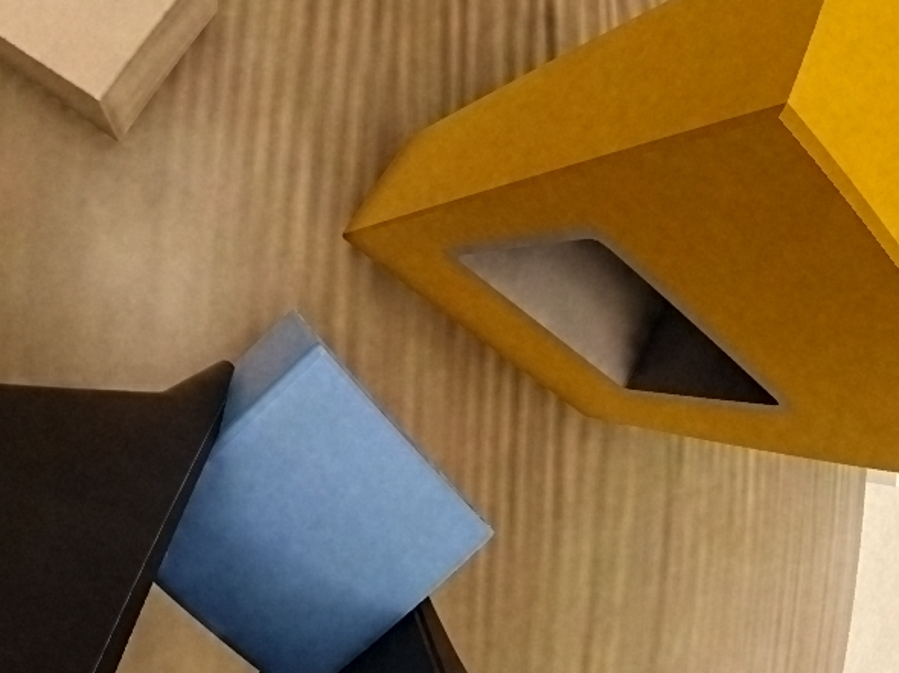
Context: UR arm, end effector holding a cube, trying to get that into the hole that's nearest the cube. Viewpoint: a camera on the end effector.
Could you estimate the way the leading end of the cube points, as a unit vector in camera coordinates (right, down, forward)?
[0.74, -0.65, 0.19]

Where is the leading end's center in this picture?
(386, 413)

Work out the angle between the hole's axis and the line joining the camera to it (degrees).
72

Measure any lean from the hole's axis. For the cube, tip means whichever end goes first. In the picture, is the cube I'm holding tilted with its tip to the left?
No

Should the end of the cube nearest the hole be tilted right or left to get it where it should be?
left

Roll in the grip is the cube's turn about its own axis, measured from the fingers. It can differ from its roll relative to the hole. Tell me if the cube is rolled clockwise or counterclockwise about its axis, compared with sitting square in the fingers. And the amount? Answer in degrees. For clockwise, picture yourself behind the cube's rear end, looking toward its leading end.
1 degree clockwise

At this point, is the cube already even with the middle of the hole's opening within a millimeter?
no

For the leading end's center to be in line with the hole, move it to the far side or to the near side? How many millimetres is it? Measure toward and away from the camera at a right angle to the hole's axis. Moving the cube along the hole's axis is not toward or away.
2.0 mm to the far side

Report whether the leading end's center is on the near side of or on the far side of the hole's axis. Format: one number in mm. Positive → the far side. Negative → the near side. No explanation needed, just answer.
-2.0

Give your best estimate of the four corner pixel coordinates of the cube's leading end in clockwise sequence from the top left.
(292, 306), (431, 461), (501, 537), (318, 340)

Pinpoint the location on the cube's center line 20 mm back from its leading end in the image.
(263, 520)

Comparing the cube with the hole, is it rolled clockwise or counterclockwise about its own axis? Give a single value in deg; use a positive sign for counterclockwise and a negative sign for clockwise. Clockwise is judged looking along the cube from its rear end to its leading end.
1

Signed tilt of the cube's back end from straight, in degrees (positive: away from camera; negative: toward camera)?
+3°

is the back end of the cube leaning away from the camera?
yes

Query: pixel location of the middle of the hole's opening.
(613, 330)

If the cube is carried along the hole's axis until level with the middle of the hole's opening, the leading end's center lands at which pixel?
(485, 251)

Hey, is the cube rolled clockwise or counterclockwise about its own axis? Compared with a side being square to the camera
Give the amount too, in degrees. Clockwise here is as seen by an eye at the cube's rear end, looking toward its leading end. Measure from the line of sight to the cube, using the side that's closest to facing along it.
19 degrees clockwise

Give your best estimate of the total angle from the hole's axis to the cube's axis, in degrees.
17
